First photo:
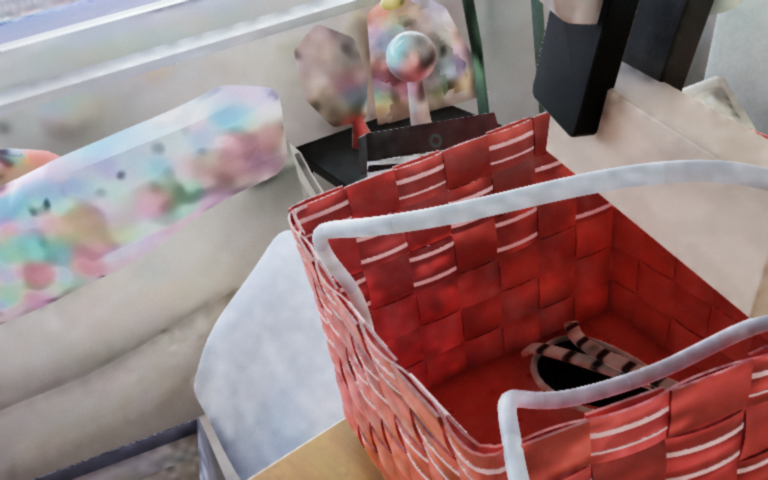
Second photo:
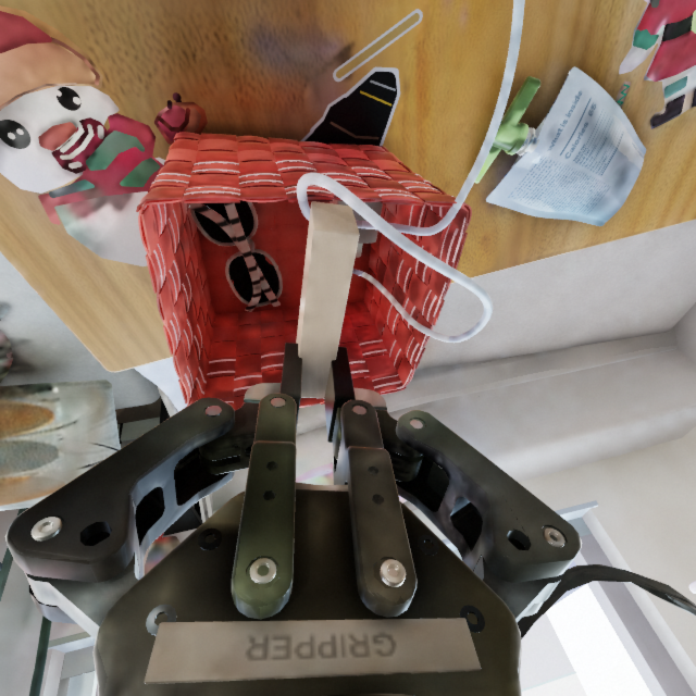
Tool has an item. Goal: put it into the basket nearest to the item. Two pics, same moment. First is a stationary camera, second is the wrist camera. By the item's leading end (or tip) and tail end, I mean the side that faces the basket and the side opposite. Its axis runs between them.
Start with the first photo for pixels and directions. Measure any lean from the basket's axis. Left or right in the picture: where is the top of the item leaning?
Right
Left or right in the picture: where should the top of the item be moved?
Left
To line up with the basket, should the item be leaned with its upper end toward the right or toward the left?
Its upper end should be leaned toward the left.
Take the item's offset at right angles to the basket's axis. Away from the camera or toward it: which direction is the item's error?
Toward the camera.
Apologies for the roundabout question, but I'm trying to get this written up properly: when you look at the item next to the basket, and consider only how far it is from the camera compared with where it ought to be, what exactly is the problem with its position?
It's too close to the camera
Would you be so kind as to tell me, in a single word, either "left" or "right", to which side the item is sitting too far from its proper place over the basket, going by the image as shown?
right
